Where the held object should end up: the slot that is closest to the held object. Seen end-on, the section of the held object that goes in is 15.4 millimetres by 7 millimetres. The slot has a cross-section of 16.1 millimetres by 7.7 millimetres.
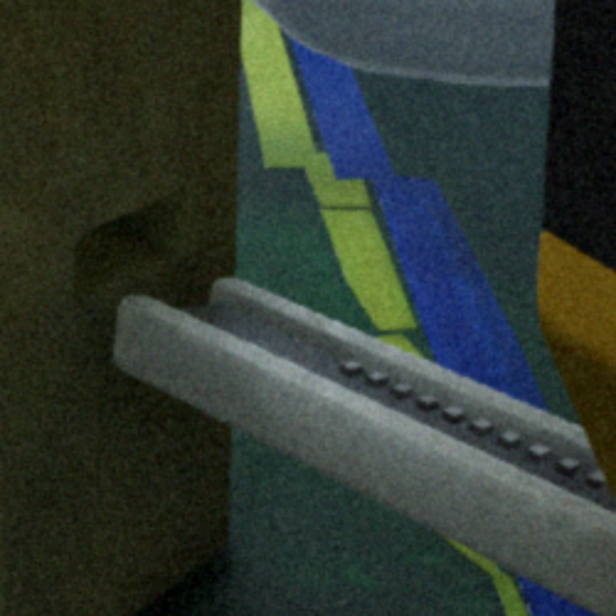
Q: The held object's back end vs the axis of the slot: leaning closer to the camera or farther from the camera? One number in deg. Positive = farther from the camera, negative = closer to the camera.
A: -7
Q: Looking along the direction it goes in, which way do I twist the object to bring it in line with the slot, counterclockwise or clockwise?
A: Twist it 10° counterclockwise.
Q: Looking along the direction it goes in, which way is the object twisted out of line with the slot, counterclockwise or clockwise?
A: It's twisted 10° clockwise out of line.
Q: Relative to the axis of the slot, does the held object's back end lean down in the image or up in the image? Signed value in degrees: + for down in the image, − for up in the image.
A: 3
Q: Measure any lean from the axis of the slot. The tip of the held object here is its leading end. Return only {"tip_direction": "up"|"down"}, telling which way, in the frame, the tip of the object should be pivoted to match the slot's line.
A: {"tip_direction": "down"}
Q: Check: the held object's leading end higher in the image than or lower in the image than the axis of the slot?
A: Lower
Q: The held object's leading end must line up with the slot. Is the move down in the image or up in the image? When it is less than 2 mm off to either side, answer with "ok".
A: Up
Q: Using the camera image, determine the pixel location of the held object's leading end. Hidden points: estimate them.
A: x=170, y=317
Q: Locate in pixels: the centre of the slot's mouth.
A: x=133, y=247
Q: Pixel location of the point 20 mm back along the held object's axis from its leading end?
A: x=328, y=391
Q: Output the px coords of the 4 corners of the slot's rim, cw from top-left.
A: x=74, y=237, x=187, y=186, x=186, y=257, x=74, y=313
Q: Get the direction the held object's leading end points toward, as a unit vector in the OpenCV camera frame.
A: [-0.74, -0.23, 0.63]
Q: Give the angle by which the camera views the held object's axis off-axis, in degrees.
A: 48
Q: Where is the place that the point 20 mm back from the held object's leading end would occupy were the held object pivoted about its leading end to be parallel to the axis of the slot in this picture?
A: x=345, y=384
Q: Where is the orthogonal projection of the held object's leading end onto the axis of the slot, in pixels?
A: x=184, y=266
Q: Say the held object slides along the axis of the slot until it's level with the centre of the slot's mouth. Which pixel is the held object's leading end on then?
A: x=119, y=297
